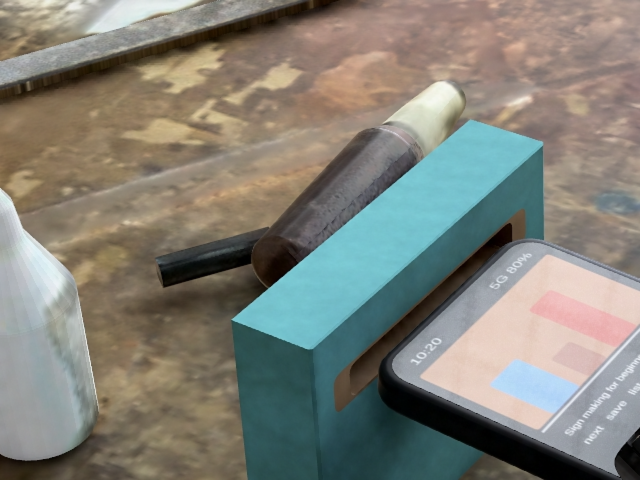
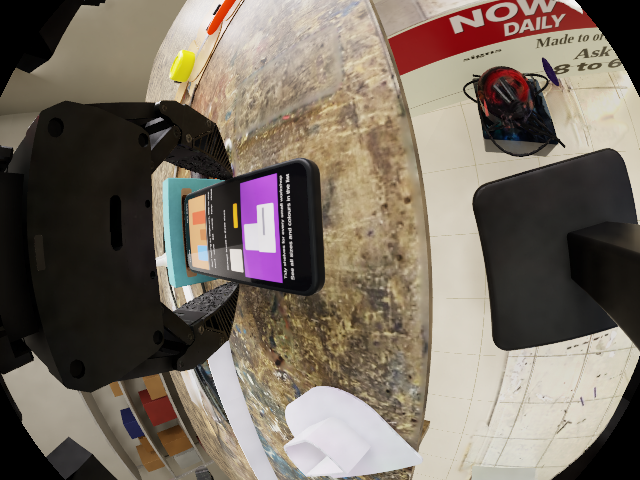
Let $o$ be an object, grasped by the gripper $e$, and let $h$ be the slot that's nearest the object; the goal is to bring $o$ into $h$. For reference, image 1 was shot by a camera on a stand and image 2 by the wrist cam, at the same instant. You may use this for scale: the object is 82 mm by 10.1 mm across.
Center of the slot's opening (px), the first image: (434, 305)
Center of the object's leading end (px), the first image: (443, 310)
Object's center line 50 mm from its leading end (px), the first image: (598, 377)
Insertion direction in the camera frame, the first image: [-0.81, -0.29, 0.51]
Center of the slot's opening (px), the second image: (188, 232)
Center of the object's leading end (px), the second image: (189, 233)
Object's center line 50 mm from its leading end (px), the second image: (210, 232)
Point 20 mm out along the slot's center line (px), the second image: (194, 232)
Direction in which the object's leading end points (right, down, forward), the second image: [-0.82, 0.00, 0.57]
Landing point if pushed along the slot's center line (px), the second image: (188, 233)
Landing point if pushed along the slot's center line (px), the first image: (433, 306)

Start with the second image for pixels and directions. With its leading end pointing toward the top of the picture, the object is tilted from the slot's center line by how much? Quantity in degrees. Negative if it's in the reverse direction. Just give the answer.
-1

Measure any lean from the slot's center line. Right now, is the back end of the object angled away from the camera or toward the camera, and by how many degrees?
Away from the camera, 5 degrees

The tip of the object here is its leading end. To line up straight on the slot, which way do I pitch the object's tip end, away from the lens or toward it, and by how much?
Away from the lens, 5°

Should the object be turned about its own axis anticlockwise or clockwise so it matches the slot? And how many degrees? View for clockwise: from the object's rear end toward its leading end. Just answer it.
Anticlockwise, 1°

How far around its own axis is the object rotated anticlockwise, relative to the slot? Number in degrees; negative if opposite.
-1

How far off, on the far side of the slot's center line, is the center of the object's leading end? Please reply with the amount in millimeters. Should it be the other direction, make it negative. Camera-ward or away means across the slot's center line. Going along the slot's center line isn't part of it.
0

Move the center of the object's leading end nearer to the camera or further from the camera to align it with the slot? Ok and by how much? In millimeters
0 mm
